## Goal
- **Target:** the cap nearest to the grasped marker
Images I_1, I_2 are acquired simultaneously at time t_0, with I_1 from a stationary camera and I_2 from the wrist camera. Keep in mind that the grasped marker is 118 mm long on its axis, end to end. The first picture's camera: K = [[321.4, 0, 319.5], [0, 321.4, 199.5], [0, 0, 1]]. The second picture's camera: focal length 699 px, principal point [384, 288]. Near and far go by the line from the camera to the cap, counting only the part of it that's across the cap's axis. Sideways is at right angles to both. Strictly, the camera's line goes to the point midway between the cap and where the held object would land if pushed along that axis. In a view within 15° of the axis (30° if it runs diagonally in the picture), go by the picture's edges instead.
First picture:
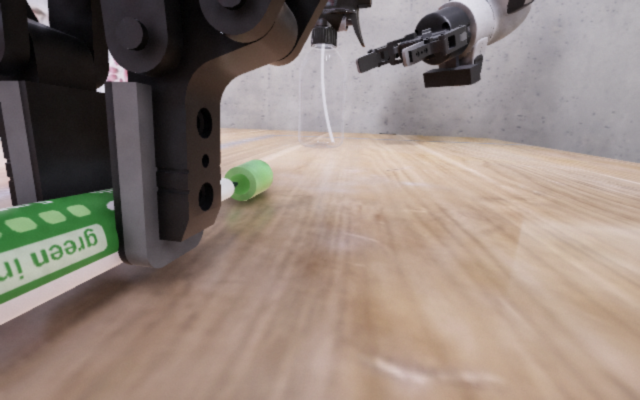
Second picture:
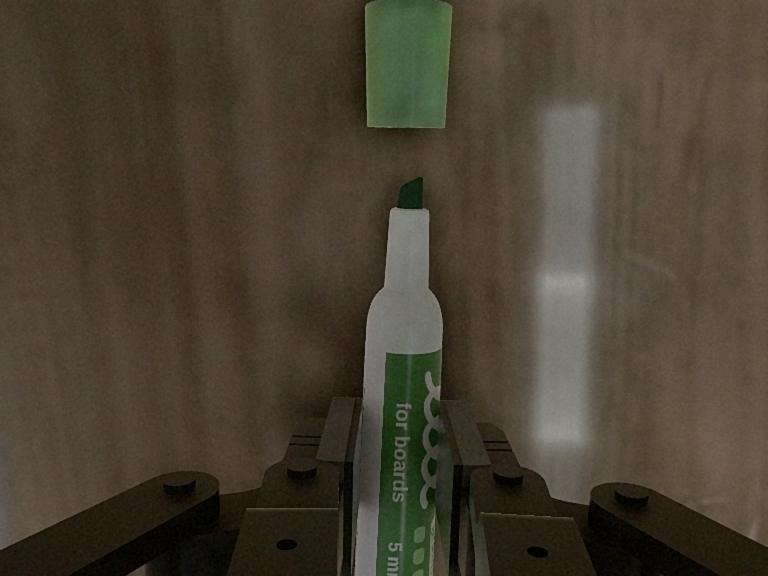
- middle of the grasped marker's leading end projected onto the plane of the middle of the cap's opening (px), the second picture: [416, 127]
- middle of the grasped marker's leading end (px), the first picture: [234, 184]
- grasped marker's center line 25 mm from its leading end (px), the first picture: [202, 195]
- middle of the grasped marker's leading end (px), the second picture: [415, 176]
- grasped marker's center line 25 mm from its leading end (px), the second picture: [409, 297]
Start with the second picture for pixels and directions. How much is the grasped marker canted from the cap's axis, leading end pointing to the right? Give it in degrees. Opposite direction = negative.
1.2
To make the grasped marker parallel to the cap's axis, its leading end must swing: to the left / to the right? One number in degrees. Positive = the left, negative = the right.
1.2
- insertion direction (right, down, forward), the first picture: [0.16, -0.24, 0.96]
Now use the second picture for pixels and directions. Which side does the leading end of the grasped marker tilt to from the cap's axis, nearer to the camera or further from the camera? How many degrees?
2.5° further
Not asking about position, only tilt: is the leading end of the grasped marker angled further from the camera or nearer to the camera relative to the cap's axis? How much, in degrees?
2.5° further
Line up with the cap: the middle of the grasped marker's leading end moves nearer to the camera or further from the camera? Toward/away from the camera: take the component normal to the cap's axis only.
further
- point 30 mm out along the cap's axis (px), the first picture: [206, 200]
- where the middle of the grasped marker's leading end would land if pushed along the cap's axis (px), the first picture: [243, 180]
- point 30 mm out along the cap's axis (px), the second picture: [402, 273]
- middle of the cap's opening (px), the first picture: [239, 184]
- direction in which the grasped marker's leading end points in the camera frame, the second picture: [0.04, -0.98, -0.18]
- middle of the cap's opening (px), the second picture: [406, 127]
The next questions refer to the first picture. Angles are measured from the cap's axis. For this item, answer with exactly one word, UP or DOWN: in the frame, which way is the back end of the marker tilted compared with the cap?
UP
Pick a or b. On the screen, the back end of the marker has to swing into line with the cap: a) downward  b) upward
a
